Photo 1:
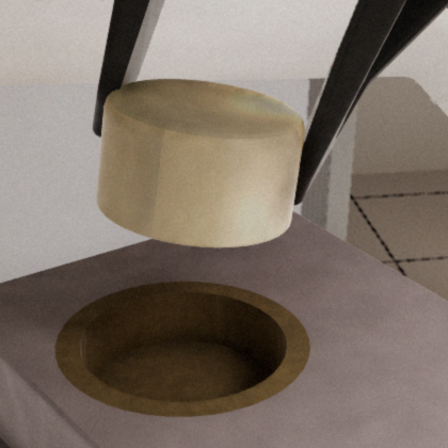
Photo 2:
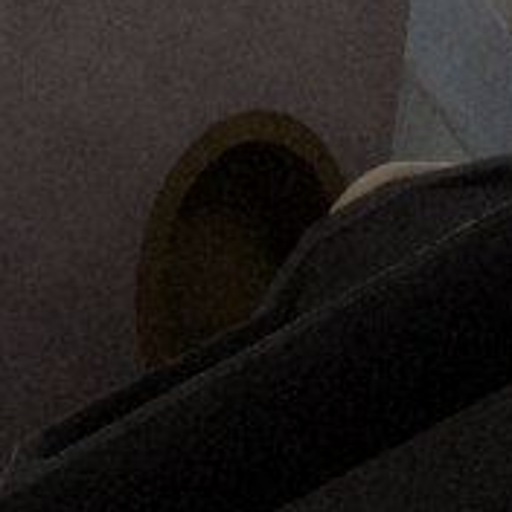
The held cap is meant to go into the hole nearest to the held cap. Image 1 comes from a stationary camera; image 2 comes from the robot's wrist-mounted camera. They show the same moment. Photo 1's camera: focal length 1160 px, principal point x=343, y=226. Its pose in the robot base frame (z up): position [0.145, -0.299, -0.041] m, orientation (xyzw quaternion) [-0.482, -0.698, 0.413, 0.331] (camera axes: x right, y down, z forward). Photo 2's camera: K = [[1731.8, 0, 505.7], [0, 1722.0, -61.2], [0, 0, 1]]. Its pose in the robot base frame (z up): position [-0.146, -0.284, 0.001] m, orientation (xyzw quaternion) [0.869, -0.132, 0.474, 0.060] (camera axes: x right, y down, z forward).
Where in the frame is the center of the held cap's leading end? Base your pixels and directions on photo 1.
x=194, y=209

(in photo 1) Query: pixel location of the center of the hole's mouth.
x=184, y=342

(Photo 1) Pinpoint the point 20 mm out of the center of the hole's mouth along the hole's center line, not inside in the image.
x=184, y=232

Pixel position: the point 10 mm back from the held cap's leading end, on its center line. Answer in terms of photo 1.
x=201, y=148

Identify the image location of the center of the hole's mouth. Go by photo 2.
x=254, y=274

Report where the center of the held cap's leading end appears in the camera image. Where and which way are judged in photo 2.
x=397, y=291

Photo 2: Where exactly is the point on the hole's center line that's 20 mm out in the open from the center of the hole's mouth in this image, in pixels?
x=383, y=288

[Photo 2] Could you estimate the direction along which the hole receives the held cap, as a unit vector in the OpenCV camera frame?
[-0.84, 0.02, 0.54]

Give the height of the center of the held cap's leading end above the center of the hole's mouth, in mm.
23.4

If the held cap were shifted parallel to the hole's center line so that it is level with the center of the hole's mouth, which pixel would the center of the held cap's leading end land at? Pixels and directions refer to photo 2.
x=244, y=274

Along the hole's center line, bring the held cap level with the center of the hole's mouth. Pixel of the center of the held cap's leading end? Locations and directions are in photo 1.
x=193, y=338

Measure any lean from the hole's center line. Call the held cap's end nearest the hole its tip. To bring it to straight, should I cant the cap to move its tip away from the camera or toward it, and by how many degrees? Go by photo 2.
Tip toward the camera, 7°

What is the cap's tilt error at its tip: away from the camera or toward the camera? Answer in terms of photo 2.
The tip is off by 7° away from the camera.

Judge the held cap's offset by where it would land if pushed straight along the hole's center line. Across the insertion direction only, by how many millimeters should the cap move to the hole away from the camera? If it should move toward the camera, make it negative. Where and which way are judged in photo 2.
+1.9 mm

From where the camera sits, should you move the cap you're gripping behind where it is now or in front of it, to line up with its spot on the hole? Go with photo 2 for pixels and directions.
Behind

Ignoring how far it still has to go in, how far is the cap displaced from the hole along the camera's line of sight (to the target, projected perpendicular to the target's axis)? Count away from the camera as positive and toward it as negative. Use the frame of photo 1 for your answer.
+1.2 mm

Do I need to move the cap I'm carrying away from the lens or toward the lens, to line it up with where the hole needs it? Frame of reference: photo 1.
I need to move it toward the lens.
